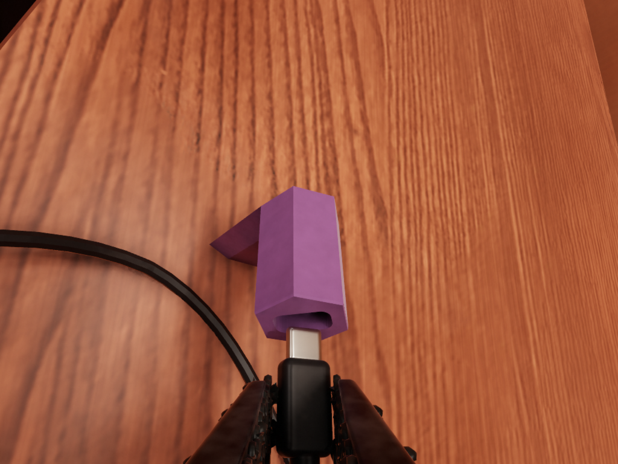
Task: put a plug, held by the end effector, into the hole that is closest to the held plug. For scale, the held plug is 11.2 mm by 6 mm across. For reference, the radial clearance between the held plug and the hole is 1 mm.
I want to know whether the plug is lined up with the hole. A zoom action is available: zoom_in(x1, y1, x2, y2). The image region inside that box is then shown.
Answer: zoom_in(150, 234, 380, 464)
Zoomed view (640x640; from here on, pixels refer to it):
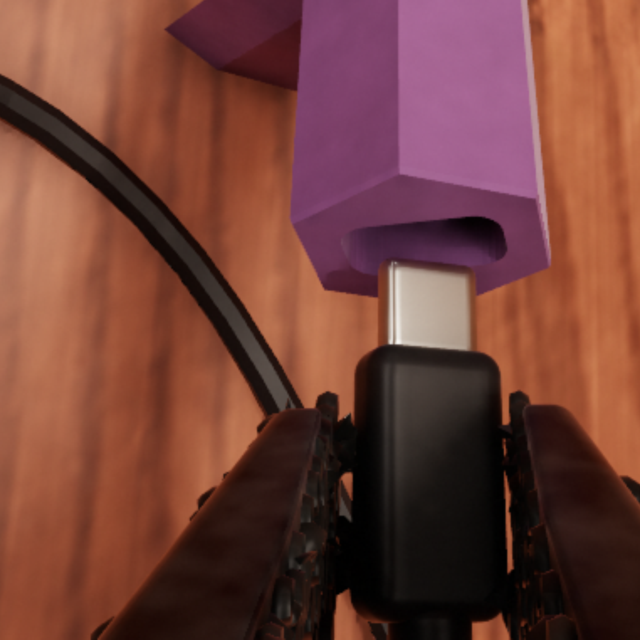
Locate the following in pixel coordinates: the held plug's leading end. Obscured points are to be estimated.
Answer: [427, 262]
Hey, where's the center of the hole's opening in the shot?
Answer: [424, 246]
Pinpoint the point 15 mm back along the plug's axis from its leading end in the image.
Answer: [428, 458]
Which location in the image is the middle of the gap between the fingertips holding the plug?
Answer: [426, 476]
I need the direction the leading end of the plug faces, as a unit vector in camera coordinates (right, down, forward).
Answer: [-0.01, -0.88, 0.47]
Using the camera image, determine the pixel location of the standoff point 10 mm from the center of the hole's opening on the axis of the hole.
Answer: [426, 363]
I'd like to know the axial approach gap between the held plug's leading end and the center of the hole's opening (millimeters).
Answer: 1
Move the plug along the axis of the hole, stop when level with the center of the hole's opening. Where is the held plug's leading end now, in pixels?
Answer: [427, 246]
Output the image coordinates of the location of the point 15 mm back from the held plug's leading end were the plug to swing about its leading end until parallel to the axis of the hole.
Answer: [431, 447]
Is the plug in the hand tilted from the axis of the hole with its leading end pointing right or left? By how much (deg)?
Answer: 0.7 degrees right
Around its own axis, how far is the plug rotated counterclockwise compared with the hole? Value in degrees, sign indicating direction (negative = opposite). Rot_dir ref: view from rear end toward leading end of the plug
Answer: -33.7
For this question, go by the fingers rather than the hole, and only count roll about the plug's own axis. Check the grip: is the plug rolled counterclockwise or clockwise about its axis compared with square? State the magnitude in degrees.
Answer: 24.9 degrees clockwise
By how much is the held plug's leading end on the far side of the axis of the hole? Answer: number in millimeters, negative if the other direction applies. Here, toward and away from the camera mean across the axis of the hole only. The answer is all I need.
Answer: 0
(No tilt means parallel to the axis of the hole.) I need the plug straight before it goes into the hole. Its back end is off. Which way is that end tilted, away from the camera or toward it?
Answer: Away from the camera.
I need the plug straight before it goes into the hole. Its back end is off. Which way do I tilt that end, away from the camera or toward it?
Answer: Toward the camera.
